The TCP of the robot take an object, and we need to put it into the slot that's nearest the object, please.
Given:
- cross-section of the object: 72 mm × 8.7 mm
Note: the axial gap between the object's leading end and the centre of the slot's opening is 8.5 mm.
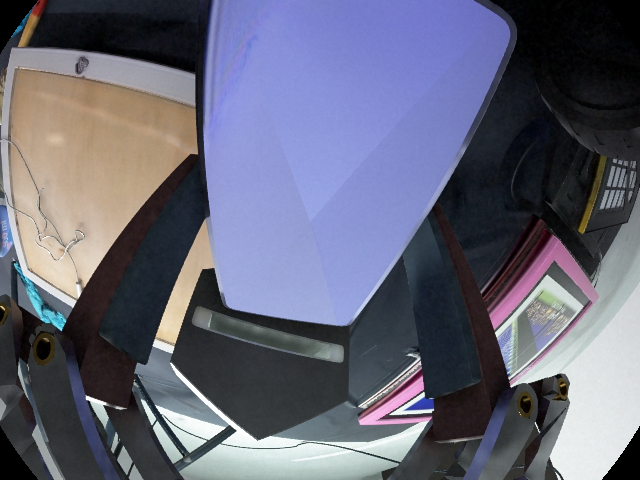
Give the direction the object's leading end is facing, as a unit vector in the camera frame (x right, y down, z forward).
[-0.20, 0.66, 0.72]
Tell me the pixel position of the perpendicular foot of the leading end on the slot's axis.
(277, 334)
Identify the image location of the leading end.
(287, 313)
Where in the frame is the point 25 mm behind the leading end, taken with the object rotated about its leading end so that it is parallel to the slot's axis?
(304, 294)
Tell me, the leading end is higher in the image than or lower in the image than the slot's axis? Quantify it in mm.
higher, 13.6 mm
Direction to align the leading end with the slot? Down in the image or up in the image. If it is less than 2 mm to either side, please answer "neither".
down
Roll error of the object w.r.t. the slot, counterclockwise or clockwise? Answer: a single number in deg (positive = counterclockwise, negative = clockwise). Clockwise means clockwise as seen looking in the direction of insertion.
1
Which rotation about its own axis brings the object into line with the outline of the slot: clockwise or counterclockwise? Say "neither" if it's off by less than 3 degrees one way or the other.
neither
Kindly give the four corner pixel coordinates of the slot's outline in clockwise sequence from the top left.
(211, 312), (330, 344), (330, 359), (207, 327)
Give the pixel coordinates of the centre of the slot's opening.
(272, 338)
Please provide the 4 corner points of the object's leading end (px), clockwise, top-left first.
(230, 296), (345, 314), (345, 327), (226, 309)
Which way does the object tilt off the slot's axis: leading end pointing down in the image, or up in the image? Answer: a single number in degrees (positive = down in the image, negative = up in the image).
1
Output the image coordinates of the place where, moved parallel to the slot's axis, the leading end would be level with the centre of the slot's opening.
(282, 318)
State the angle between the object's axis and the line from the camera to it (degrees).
26 degrees
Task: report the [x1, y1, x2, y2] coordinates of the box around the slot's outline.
[207, 312, 330, 359]
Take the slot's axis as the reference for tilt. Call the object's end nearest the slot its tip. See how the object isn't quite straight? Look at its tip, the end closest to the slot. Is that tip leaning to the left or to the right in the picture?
Right
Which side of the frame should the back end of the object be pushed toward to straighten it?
Right
